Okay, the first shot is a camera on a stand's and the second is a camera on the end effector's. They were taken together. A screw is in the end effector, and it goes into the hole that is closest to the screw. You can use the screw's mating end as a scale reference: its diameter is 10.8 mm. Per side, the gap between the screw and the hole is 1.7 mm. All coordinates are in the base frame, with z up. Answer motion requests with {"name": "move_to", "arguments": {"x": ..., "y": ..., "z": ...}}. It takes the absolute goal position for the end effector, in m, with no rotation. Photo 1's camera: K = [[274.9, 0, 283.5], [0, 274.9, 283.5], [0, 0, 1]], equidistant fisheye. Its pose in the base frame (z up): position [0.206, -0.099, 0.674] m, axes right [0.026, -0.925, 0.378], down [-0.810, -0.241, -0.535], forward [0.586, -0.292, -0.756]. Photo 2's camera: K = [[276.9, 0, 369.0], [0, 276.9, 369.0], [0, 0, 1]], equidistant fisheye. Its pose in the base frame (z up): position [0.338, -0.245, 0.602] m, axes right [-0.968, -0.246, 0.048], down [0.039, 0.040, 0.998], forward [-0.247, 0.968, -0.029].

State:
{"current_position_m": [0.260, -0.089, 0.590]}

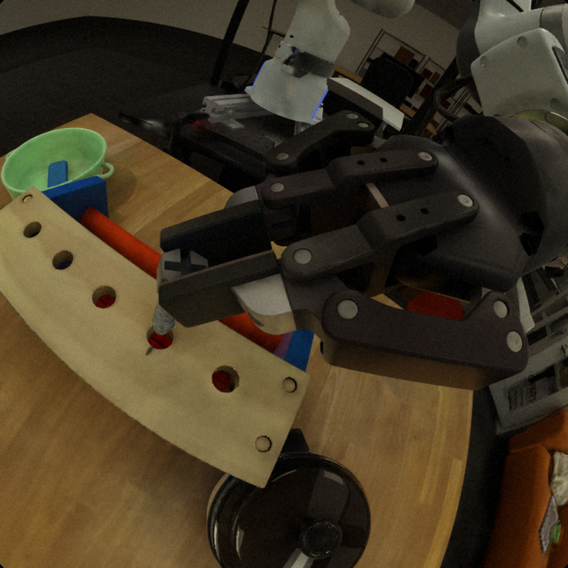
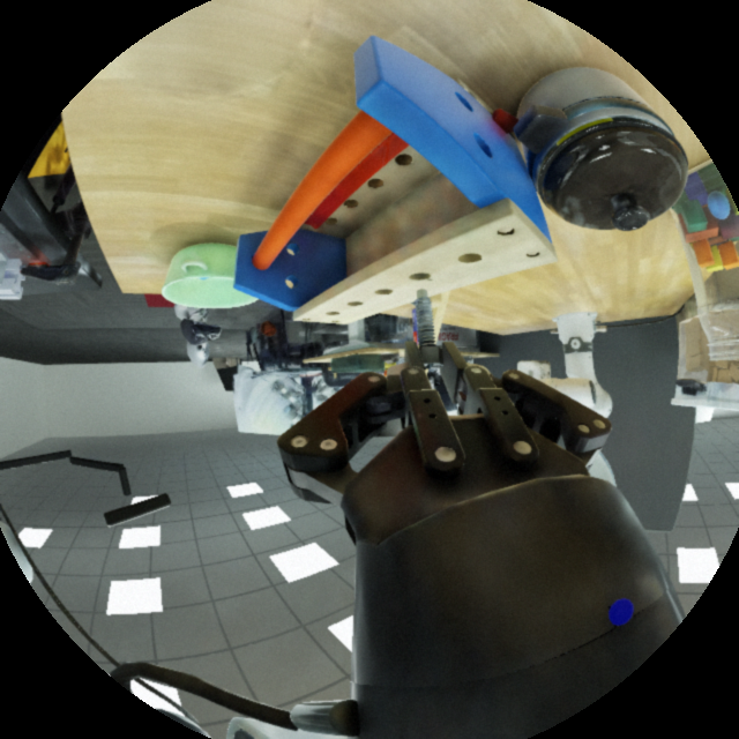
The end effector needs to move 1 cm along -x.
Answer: {"name": "move_to", "arguments": {"x": 0.250, "y": -0.089, "z": 0.590}}
